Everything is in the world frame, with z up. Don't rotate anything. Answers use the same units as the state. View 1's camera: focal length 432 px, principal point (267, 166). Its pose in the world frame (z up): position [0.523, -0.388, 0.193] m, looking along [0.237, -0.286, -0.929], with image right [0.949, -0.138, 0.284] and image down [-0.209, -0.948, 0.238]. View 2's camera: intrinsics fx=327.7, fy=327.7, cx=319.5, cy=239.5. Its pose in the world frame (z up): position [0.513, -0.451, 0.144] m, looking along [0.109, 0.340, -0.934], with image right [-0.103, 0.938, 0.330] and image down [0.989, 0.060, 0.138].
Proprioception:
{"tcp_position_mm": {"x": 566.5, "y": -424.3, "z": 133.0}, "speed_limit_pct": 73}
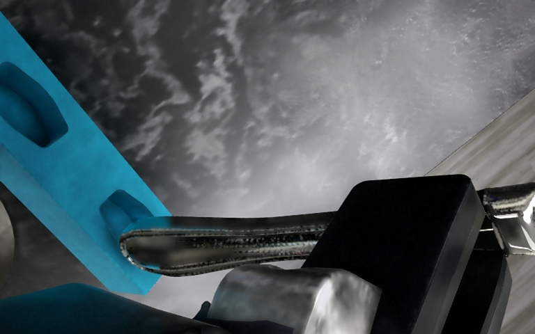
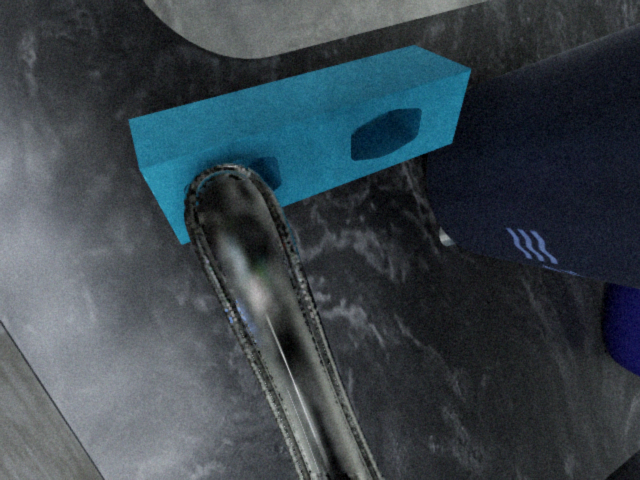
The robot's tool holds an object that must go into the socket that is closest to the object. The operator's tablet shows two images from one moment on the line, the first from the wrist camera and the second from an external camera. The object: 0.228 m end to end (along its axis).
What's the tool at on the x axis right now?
566.5 mm
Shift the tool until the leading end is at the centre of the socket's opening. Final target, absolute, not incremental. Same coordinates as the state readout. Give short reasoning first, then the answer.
Now at {"x": 566.5, "y": -424.3, "z": 133.0}
Move by {"x": 2.4, "y": 5.4, "z": -6.4}
x: 566.5 + 2.4 = 568.9
y: -424.3 + 5.4 = -418.9
z: 133.0 - 6.4 = 126.6
Answer: {"x": 568.9, "y": -418.9, "z": 126.6}
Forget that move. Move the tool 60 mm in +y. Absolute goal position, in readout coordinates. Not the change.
{"x": 566.5, "y": -364.3, "z": 133.0}
